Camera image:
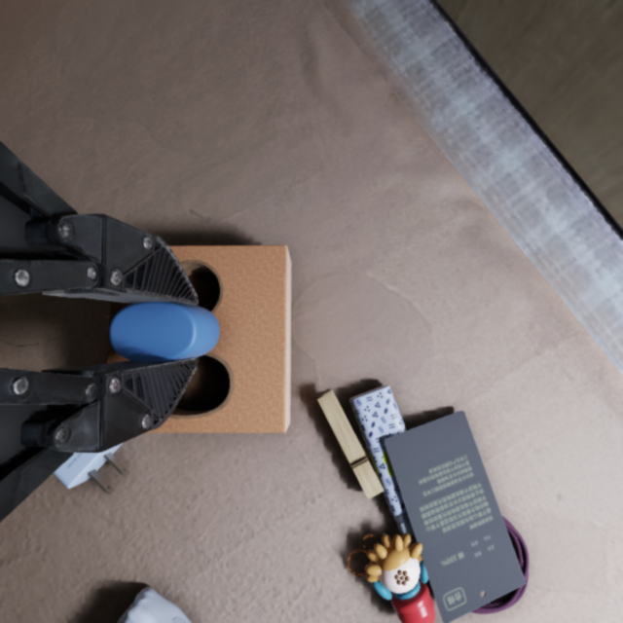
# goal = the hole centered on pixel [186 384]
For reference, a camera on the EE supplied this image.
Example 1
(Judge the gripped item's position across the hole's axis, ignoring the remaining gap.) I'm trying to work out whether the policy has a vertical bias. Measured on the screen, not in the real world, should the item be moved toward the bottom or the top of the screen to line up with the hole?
Bottom
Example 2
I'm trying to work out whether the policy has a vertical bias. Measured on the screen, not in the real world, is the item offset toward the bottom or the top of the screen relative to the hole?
Top
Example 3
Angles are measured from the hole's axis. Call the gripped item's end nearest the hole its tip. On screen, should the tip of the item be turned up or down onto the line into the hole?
down
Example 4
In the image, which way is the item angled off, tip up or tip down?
Tip up
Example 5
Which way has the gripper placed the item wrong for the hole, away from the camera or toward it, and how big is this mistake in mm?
Away from the camera, 5.0 mm.
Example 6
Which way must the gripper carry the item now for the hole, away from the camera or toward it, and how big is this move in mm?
Toward the camera, 5.0 mm.
